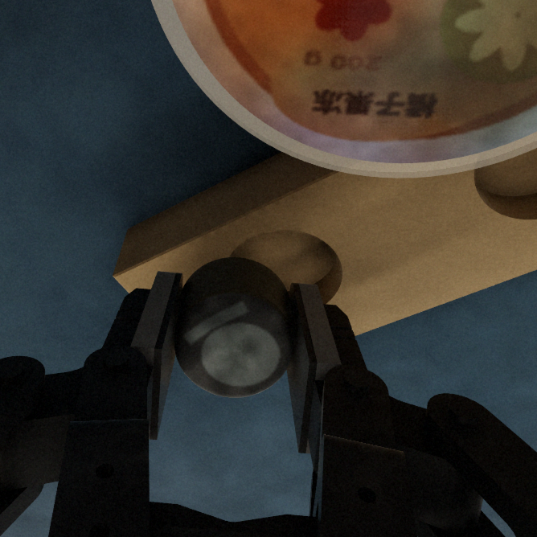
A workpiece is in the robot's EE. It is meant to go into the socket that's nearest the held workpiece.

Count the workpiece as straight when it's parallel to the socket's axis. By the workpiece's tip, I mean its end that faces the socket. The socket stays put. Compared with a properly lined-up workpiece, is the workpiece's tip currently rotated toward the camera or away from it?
The tip is rotated 17° away from the camera.

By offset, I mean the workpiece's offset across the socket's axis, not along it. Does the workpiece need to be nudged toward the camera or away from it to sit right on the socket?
Away from it

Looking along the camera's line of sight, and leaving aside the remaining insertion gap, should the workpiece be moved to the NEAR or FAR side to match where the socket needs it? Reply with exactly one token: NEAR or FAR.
FAR

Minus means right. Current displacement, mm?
14 mm
